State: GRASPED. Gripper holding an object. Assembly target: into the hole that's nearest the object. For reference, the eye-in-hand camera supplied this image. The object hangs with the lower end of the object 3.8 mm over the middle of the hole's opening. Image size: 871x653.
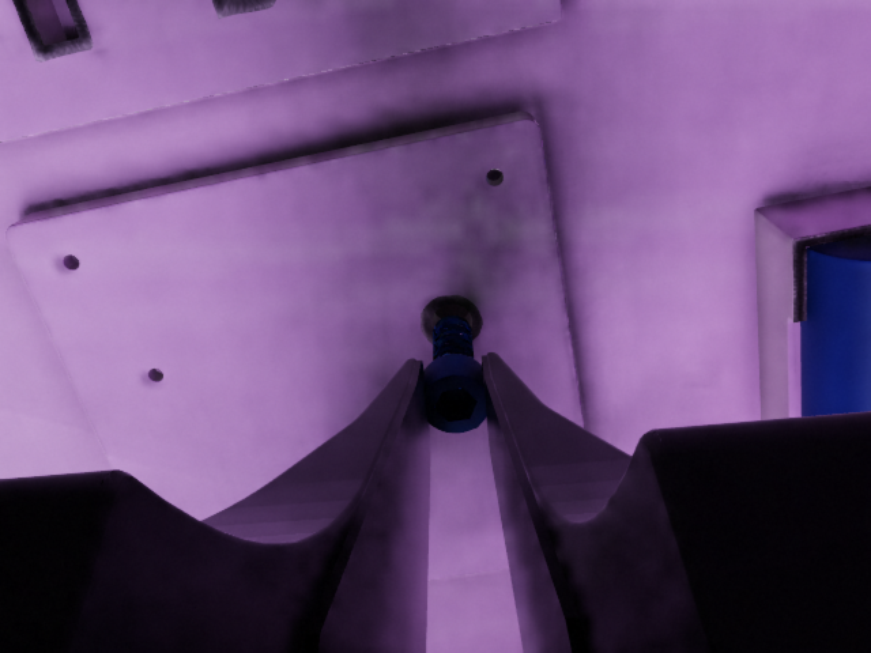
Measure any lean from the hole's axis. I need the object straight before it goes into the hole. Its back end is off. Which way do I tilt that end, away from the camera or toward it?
Toward the camera.

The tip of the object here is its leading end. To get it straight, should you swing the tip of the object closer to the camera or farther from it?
farther

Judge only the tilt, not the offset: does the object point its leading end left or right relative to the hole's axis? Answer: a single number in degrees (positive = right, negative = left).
-0.6
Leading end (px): (452, 331)
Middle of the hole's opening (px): (452, 322)
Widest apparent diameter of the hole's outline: 41 px
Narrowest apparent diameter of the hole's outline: 36 px
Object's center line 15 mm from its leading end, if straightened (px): (453, 364)
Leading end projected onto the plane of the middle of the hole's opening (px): (452, 323)
